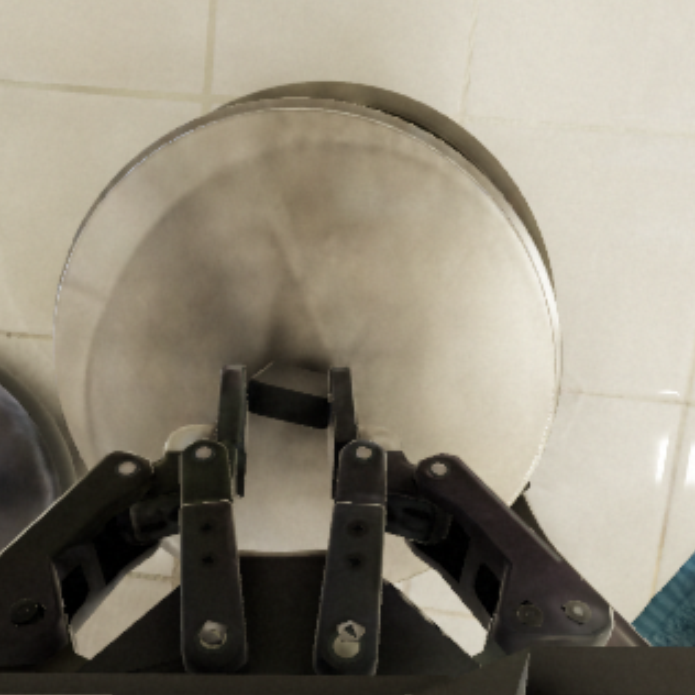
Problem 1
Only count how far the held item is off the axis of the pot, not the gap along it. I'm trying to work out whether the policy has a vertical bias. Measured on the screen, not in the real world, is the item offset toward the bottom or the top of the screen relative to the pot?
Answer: Bottom
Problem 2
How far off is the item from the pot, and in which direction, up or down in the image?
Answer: 14.5 mm down
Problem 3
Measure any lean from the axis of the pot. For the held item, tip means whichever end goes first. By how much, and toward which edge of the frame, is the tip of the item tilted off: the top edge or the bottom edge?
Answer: 10° toward the top edge
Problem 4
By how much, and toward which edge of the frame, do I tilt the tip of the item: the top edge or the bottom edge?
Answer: 10° toward the bottom edge
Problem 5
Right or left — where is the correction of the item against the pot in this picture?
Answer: Right
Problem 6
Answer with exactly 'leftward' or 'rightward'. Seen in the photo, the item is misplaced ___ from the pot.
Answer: leftward
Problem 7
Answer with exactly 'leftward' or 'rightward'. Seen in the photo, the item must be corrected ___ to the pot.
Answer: rightward
